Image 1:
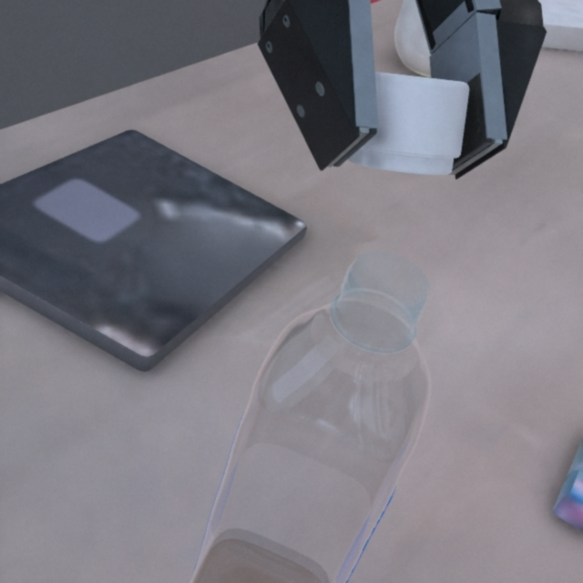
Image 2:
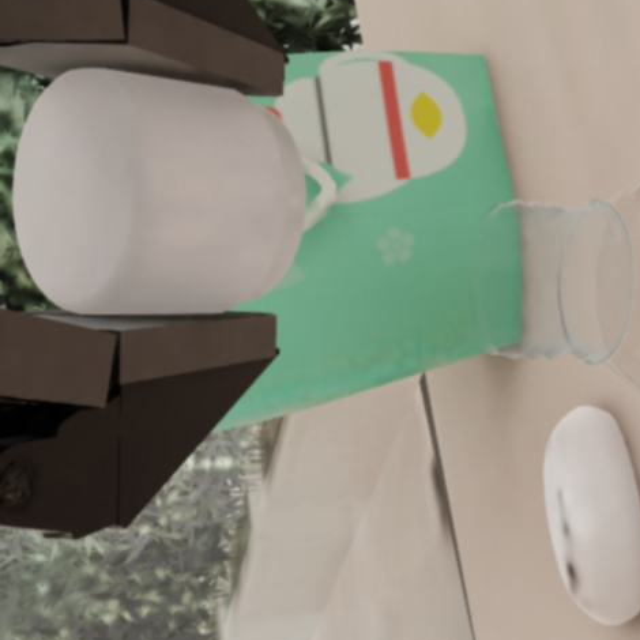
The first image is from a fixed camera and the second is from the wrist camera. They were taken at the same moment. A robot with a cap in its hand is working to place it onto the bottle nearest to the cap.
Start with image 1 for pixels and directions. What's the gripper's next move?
Tilt the cap's back end 13° to the right and 23° toward the viewer, pivoting on its leading end. Shift the cap 9.8 mm to the right and 3.7 mm away from the viewer. Then guide it straight on.
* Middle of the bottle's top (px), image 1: [388, 282]
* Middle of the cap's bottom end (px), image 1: [398, 166]
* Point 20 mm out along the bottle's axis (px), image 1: [409, 232]
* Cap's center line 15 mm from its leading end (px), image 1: [406, 111]
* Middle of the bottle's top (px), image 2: [506, 279]
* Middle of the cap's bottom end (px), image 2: [243, 202]
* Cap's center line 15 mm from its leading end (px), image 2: [143, 195]
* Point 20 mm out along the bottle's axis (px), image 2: [386, 276]
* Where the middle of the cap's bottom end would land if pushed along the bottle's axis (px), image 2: [512, 218]
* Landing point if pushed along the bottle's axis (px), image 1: [356, 277]
